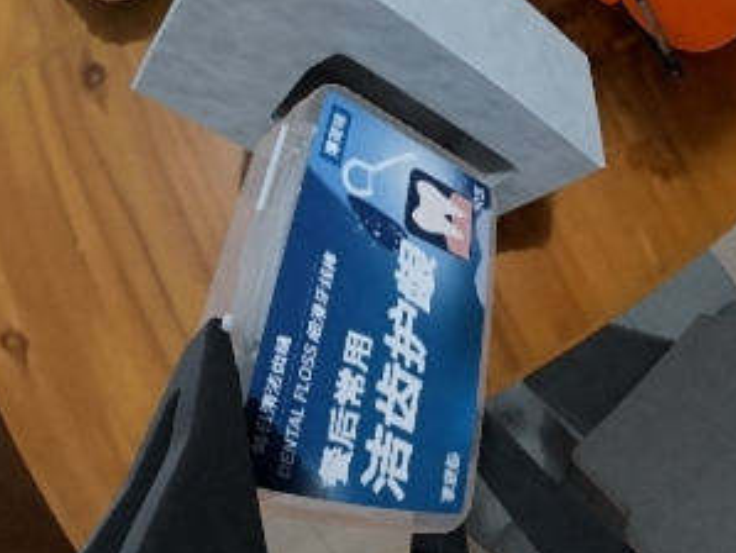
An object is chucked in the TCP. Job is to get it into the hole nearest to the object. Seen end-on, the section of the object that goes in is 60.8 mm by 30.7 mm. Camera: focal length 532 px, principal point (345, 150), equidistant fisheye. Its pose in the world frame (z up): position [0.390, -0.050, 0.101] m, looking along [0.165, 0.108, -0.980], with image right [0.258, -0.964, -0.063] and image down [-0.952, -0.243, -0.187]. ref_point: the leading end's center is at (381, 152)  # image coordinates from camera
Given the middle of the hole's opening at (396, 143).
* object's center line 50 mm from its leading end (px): (350, 336)
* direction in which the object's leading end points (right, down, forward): [0.17, -0.80, 0.57]
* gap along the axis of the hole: 0.2 cm
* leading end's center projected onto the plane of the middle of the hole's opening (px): (382, 147)
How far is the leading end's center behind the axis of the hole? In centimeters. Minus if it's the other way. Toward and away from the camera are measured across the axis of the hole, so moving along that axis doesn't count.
0.3
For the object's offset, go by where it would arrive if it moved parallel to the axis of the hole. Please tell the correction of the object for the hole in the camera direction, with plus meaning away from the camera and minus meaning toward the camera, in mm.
-3 mm
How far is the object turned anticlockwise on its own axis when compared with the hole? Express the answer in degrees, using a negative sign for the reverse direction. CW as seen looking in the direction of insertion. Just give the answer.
-0.3
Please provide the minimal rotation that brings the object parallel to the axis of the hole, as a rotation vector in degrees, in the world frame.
[0, 0, 0]
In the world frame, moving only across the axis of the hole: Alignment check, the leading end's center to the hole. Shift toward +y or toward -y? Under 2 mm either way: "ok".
-y
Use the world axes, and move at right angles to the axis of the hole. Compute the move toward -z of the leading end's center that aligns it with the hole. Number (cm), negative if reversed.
-0.2
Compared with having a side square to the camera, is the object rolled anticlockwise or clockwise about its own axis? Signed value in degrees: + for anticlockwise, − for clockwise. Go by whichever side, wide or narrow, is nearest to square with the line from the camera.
-32.7
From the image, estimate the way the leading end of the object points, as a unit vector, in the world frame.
[0.90, 0.09, -0.42]
